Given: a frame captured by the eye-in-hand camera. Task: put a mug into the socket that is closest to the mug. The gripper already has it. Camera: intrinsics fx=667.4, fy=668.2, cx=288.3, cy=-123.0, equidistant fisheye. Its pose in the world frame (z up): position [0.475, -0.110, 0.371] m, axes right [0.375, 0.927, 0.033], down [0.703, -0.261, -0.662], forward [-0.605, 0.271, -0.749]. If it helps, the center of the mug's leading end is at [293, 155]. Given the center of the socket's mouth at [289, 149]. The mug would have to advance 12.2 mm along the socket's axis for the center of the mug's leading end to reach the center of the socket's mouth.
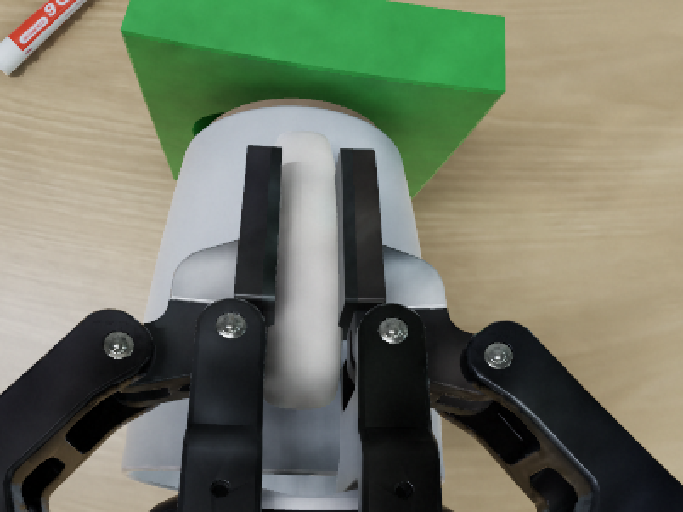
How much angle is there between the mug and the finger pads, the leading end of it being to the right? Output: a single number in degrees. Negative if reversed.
0
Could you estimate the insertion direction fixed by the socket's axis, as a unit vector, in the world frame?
[-0.86, 0.52, 0.00]
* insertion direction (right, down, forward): [0.16, -0.74, 0.66]
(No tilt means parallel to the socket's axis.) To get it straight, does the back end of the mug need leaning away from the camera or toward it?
Away from the camera
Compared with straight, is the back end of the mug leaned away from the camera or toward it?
Toward the camera
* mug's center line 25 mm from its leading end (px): [292, 212]
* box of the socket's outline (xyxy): [192, 111, 387, 179]
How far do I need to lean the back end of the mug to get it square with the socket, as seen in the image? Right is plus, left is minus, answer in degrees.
-6°
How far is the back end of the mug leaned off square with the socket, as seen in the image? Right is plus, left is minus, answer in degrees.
6°
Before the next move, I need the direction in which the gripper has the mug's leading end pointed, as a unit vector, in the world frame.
[-0.87, 0.39, -0.29]
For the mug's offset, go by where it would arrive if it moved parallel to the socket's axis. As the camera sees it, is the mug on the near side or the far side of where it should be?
the near side
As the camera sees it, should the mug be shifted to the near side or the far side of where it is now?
the far side
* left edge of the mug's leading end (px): [199, 147]
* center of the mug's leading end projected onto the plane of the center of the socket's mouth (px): [298, 125]
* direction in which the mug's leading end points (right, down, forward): [0.03, -0.53, 0.85]
